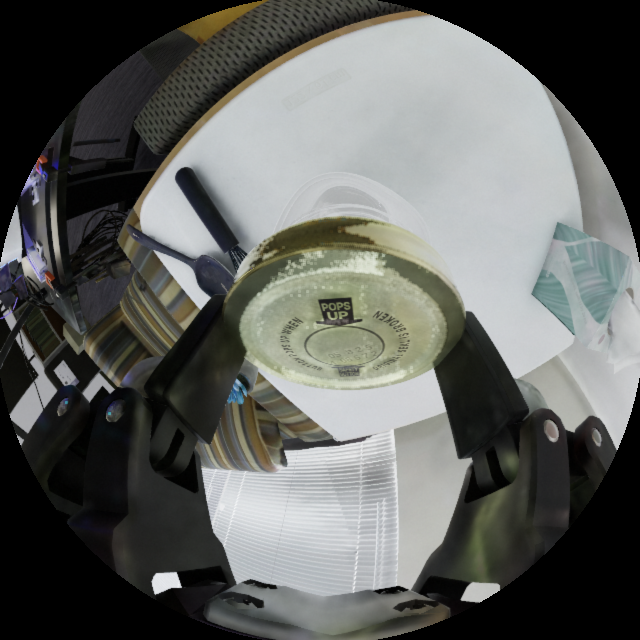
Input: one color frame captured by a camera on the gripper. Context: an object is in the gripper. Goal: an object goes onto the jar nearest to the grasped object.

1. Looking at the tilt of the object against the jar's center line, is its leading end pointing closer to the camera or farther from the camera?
closer
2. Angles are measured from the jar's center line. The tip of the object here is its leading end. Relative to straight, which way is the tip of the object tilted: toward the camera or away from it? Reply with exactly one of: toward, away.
toward
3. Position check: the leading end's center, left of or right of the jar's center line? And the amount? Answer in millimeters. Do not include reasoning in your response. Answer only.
1.3 mm left
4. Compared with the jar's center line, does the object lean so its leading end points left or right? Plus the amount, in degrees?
1 degree left
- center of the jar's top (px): (348, 297)
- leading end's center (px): (343, 318)
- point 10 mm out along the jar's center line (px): (348, 313)
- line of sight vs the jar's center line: 28 degrees
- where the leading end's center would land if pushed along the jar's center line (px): (344, 297)
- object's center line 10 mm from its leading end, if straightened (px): (343, 340)
